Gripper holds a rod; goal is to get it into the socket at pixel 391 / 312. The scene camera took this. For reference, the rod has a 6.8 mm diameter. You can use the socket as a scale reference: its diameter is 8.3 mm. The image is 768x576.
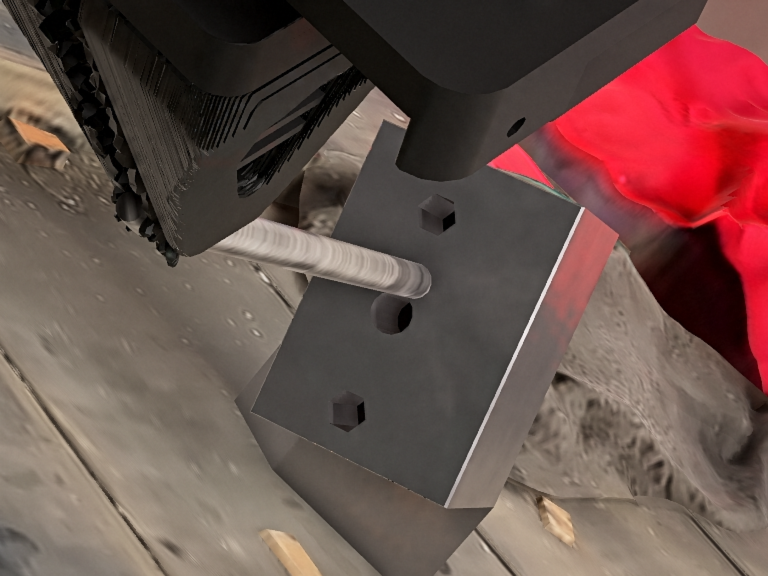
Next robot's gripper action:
Tilt the rod's back end 3° to the right, pivoting on its leading end. Move the rod 5.0 mm to the left and 5.7 mm toward the bottom of the picture. Then push it straight in.
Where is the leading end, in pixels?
(414, 280)
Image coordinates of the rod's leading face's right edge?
(431, 280)
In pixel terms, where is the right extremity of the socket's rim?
(412, 312)
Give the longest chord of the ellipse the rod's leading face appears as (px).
36 px
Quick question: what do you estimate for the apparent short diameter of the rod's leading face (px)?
34 px
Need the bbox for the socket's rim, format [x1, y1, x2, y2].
[370, 291, 412, 334]
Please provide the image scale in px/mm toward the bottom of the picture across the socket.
5.3
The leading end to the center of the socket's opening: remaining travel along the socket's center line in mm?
2.1 mm
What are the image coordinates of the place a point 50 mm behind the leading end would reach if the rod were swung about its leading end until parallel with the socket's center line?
(342, 251)
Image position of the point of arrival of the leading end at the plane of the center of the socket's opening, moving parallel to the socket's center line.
(416, 281)
